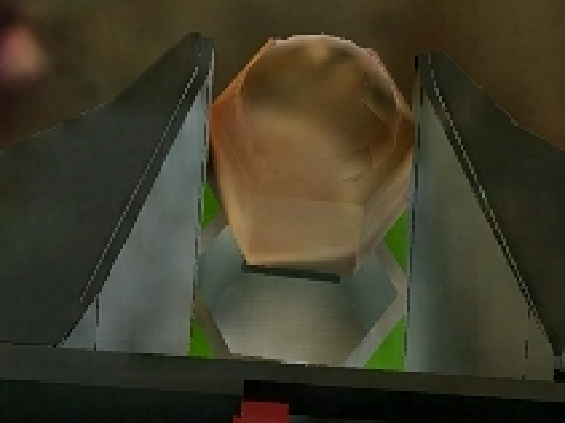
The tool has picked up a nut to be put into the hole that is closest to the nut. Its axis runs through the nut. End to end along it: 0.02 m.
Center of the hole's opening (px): [293, 281]
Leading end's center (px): [307, 198]
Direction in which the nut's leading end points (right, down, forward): [-0.02, 0.63, 0.78]
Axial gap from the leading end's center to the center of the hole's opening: 13.7 mm
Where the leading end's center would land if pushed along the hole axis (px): [295, 283]
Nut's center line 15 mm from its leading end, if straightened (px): [320, 95]
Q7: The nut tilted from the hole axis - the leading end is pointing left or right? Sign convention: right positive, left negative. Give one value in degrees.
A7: 0.5
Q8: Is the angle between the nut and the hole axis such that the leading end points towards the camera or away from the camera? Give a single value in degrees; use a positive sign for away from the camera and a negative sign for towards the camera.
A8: 7.7
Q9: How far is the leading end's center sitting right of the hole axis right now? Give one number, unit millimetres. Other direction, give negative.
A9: 0.3
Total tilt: 7.7 degrees
